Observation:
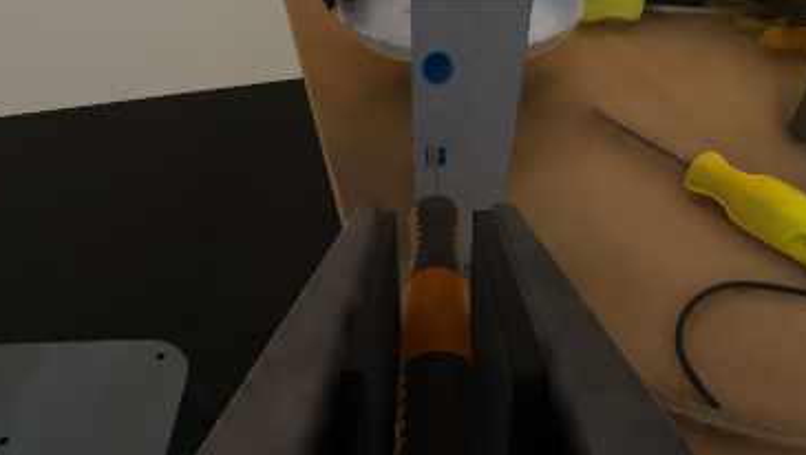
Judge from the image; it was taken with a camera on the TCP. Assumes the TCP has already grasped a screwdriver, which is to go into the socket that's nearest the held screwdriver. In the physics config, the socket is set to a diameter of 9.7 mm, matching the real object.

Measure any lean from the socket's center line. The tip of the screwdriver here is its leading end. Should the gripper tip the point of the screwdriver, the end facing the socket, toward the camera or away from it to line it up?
Toward the camera
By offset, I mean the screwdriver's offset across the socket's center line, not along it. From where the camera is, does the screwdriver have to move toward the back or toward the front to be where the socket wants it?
front
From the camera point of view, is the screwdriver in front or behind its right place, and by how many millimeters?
Behind, 8.1 mm
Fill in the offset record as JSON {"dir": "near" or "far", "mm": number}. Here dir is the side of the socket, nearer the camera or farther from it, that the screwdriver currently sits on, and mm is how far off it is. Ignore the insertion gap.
{"dir": "far", "mm": 8.1}
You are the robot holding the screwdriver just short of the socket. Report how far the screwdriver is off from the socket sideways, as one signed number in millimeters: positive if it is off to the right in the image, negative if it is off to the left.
-2.7 mm
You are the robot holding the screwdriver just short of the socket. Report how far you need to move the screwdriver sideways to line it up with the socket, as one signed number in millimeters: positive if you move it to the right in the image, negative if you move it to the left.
+2.7 mm
